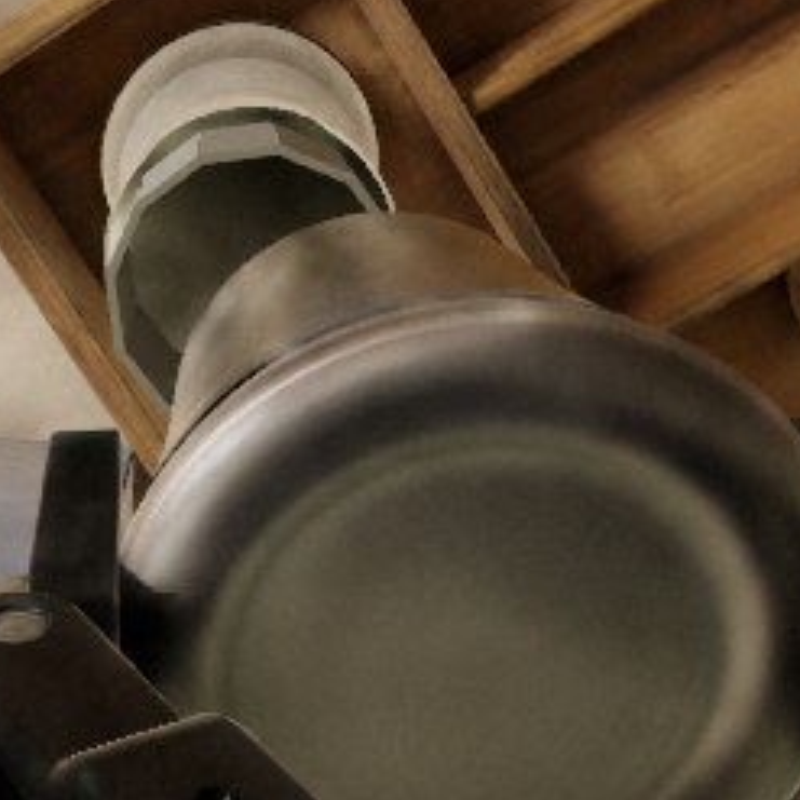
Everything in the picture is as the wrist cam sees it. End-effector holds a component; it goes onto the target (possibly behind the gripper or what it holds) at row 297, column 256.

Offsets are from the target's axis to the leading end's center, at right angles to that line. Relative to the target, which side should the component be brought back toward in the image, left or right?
Left
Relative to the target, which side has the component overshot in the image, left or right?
Right
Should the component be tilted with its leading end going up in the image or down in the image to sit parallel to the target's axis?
down
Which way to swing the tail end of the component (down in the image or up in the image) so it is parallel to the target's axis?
up
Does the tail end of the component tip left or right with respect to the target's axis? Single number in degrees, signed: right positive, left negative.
3.3
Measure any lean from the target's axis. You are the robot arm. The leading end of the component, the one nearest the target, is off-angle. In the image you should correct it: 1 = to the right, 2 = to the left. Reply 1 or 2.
1
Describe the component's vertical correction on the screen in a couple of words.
Move it up
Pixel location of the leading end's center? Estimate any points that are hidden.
(376, 403)
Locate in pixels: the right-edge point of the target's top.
(409, 299)
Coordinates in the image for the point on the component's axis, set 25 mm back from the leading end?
(411, 492)
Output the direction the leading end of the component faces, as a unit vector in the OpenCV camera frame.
[0.00, -0.37, 0.93]
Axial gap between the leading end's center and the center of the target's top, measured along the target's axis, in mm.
Hard to tell from nearly end-on: roughly 19 to 43 mm. A look from the side would settle it.
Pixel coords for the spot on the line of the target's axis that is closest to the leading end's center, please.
(263, 354)
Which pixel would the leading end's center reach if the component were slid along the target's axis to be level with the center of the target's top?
(352, 339)
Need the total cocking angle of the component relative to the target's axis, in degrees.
7.9
